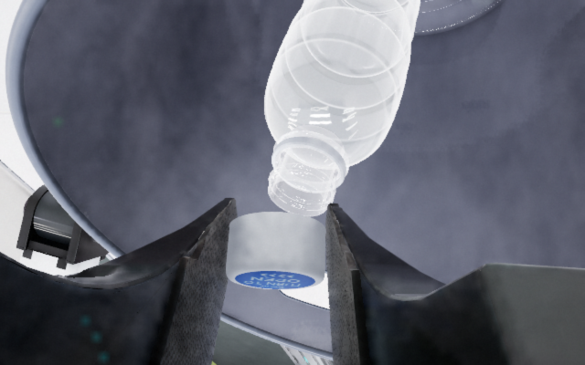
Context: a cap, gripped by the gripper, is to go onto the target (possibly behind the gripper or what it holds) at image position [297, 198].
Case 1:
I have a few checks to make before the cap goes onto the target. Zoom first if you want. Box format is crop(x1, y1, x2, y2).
crop(150, 50, 430, 330)
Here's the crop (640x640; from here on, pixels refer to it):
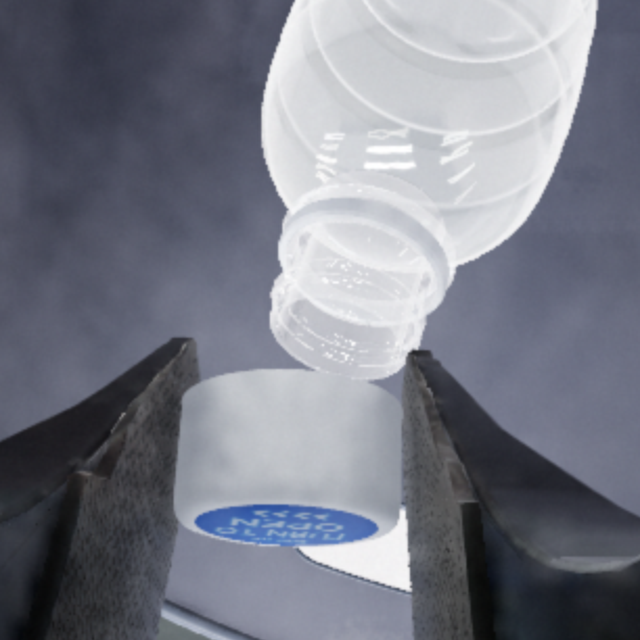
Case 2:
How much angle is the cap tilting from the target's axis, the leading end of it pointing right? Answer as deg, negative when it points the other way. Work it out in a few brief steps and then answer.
Leading end at (292, 409)
10 mm back along its center line: (288, 479)
If it were straight, that would be at (270, 471)
The difference has a component of 19.8 px right
At about 7.39 px/mm, that's 19.8 / 7.39 = 2.7 mm
Its tail end leans asin(2.7 / 10) = 16° that way, so its leading end points left
Answer: -16
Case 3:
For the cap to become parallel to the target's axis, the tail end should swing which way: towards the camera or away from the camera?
towards
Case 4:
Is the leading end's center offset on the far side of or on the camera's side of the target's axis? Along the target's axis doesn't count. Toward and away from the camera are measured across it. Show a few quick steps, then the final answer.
Leading end at (292, 409), target at (337, 339)
Gap along the axis ≈ 25.6 mm
Pushed straight on, it lands at (339, 273)
Its miss has a component of 63.0 px towards the camera
Scale that way ≈ 3.55 px/mm
Offset = 63.0 / 3.55 = 17.7 mm
Answer: camera's side
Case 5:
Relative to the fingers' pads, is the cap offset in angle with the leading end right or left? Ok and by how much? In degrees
0 degrees
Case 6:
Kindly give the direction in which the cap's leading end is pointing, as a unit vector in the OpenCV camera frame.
[0.03, -0.90, 0.44]
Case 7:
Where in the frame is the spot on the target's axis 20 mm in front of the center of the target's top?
(304, 438)
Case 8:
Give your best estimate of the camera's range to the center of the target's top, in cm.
16.4 cm
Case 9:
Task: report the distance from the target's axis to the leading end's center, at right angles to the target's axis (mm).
18.0
